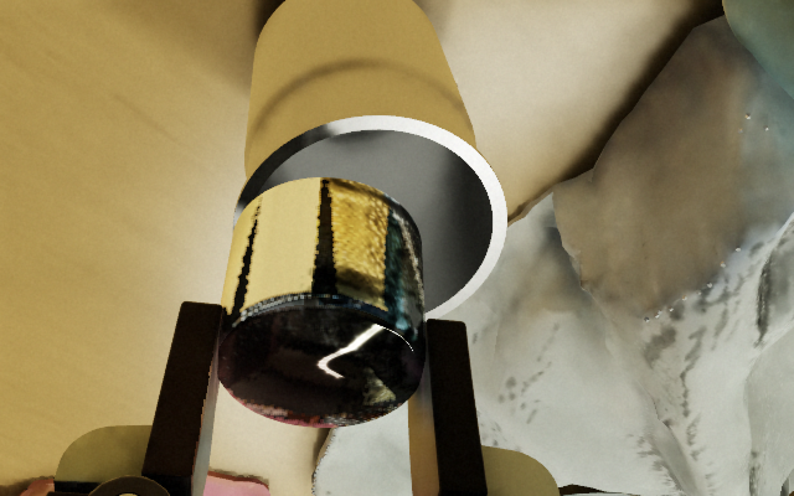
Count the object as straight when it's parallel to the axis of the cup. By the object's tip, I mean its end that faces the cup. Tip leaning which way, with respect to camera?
Toward the camera.
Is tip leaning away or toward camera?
toward
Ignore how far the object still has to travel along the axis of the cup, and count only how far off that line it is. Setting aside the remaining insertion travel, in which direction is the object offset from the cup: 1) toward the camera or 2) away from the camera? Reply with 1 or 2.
1
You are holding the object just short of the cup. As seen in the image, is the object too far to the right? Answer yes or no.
No
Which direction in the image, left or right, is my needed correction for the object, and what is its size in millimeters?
Right, 9.1 mm
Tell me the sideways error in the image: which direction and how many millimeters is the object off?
Left, 9.1 mm
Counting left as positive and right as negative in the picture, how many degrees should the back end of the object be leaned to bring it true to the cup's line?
-6°
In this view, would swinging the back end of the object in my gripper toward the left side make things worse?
Yes
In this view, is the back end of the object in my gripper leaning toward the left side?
Yes
